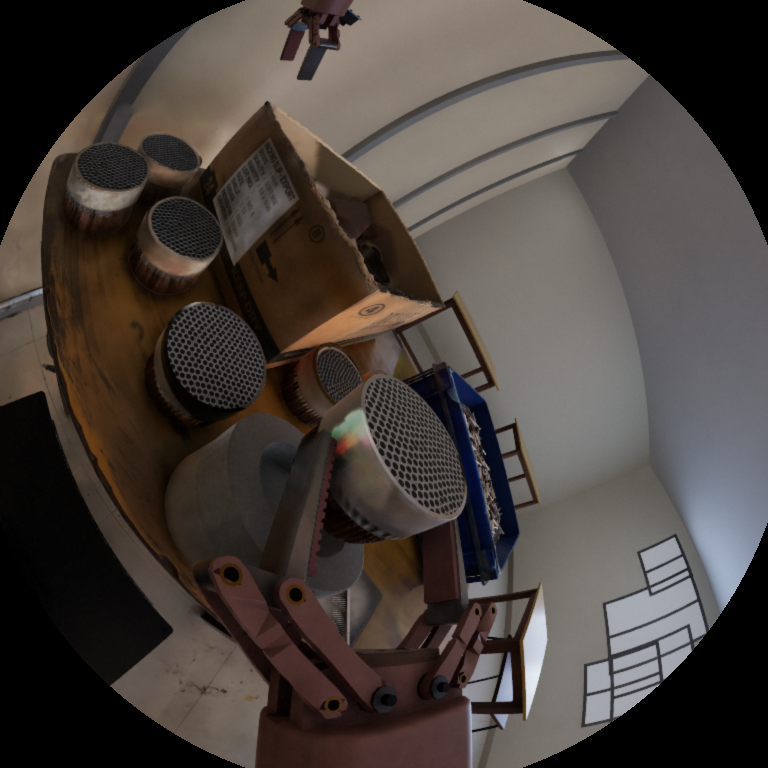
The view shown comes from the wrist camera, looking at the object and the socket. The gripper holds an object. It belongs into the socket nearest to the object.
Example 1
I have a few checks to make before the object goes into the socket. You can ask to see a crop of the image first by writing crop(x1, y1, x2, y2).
crop(180, 380, 460, 660)
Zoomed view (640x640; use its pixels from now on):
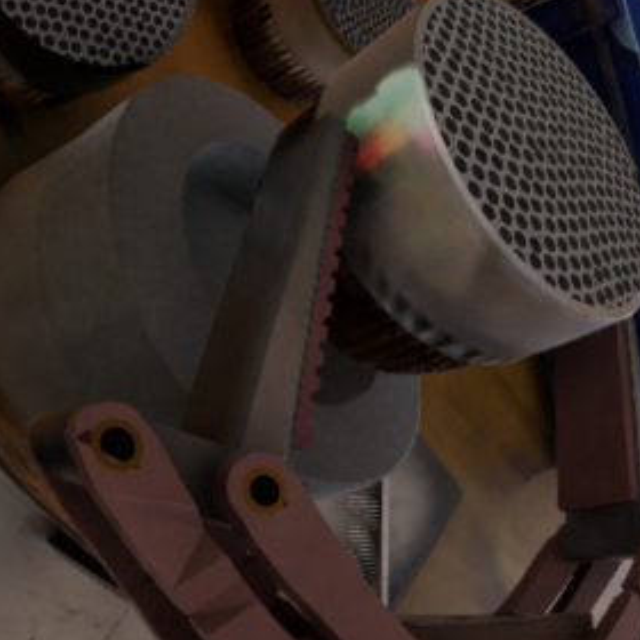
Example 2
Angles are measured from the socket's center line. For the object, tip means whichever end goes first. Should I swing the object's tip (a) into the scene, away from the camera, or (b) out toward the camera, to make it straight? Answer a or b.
b
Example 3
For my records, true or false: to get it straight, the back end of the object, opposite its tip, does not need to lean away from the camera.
False
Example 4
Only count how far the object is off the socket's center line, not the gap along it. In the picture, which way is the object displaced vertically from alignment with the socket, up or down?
Down
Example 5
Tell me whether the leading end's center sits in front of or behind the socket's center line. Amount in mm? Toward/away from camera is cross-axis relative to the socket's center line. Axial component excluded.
In front, 1 mm
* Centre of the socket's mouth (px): x=291, y=267
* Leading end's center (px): x=379, y=237
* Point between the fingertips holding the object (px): x=473, y=192
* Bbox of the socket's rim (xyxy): [182, 140, 379, 405]
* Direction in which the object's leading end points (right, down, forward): [-0.72, 0.56, 0.41]
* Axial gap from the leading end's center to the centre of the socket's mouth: 28 mm
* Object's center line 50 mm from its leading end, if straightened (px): x=545, y=141
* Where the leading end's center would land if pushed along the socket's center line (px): x=297, y=282
